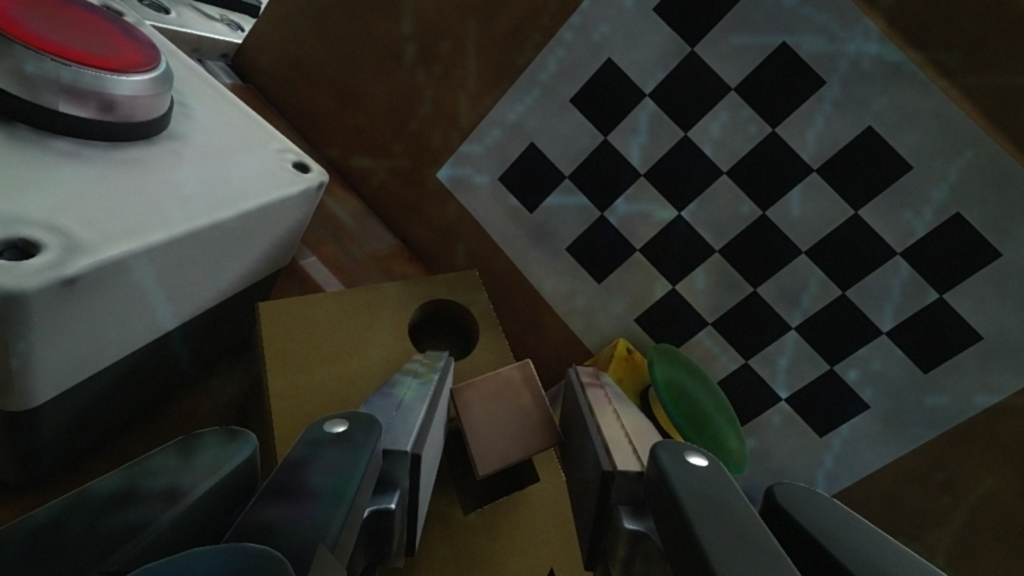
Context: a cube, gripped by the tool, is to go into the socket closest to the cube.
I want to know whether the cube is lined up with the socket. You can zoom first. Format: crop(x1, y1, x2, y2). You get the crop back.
crop(350, 280, 640, 570)
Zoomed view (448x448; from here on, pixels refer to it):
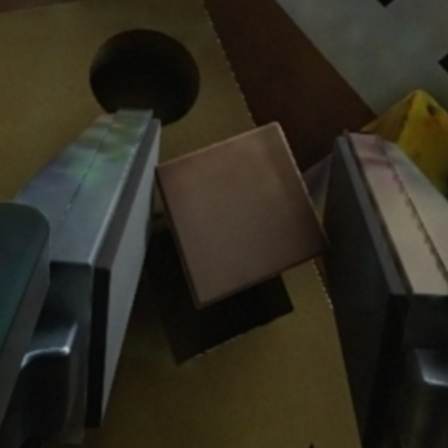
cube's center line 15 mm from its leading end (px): [238, 212]
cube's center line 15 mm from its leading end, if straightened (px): [261, 199]
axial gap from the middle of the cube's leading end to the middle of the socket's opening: 3.9 mm
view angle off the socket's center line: 18.9 degrees
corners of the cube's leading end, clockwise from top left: [158, 191], [263, 151], [308, 261], [196, 310]

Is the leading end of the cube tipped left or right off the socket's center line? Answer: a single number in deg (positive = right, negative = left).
13.1

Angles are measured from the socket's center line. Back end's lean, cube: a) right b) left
b
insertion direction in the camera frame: [-0.32, 0.54, 0.78]

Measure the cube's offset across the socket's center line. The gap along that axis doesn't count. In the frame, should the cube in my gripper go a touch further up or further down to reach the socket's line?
down

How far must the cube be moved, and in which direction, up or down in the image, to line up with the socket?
6.3 mm down
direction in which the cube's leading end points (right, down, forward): [-0.09, 0.45, 0.89]

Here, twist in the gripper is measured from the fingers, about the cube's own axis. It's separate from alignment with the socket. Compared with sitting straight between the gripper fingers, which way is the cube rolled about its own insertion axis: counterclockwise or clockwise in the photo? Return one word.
counterclockwise

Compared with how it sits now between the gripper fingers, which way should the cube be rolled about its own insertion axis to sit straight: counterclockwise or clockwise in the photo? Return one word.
clockwise
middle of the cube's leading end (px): [232, 225]

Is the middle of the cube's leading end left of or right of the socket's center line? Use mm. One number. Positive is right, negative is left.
1.8

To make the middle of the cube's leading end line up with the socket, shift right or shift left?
left

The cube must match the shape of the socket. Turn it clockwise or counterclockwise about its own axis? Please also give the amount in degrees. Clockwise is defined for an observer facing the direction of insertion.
counterclockwise, 0.2 degrees
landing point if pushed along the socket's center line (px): [225, 231]
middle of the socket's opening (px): [214, 269]

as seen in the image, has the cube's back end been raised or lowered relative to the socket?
it's been lowered.
